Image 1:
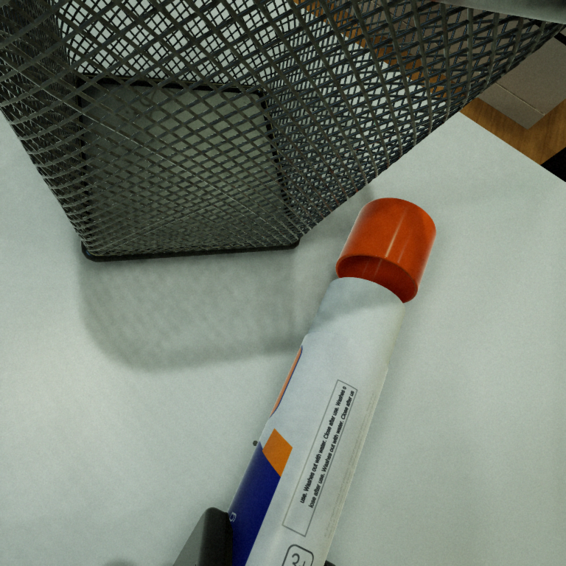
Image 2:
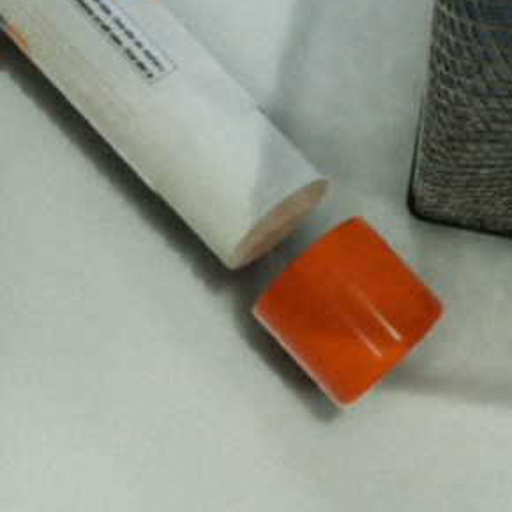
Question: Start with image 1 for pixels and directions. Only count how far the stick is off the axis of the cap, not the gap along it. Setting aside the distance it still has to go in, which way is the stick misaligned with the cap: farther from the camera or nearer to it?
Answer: Nearer

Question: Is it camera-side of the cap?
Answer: Yes.
